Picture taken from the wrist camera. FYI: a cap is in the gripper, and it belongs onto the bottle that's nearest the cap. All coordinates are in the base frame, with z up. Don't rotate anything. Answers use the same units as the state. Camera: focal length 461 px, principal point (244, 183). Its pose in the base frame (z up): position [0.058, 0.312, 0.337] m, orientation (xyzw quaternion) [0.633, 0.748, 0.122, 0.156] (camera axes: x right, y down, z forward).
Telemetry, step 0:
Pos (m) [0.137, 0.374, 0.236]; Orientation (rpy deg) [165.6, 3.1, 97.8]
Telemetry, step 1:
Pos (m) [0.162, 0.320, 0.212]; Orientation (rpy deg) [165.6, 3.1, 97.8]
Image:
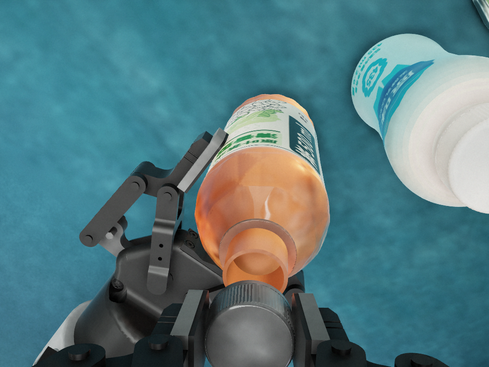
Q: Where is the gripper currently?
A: [0.162, 0.320, 0.212]
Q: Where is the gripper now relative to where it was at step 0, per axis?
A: [0.025, -0.054, -0.024]
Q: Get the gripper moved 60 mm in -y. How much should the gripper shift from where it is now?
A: [0.000, -0.060, 0.000]
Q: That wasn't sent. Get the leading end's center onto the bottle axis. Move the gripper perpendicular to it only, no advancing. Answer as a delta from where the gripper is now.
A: [-0.007, 0.000, 0.000]
